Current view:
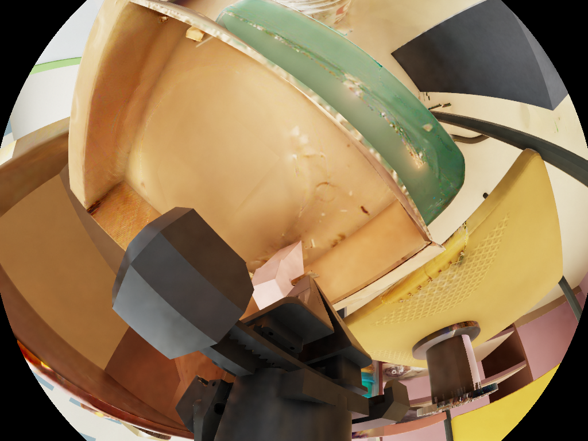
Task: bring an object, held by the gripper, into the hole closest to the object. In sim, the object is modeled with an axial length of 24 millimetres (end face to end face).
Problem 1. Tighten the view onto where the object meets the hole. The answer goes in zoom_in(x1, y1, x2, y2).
zoom_in(250, 220, 350, 320)
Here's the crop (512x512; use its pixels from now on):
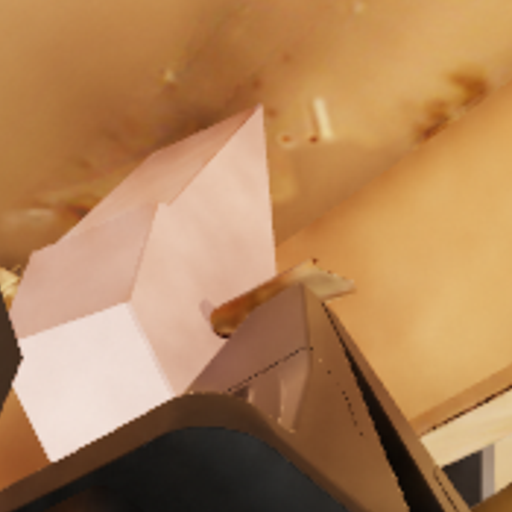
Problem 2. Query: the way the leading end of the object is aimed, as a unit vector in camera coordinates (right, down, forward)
[-0.89, 0.39, 0.24]
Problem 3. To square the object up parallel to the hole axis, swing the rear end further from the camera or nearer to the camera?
nearer
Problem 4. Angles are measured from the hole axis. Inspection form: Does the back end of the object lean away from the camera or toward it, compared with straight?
The back end leans 12° away from the camera.
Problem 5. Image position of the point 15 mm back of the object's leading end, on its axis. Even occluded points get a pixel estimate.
(298, 292)
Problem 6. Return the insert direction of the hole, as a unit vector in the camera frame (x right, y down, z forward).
[-0.80, 0.42, 0.43]
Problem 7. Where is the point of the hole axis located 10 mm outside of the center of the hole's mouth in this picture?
(266, 303)
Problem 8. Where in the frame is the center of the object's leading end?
(212, 322)
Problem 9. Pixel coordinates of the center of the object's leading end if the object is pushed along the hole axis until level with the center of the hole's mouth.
(207, 324)
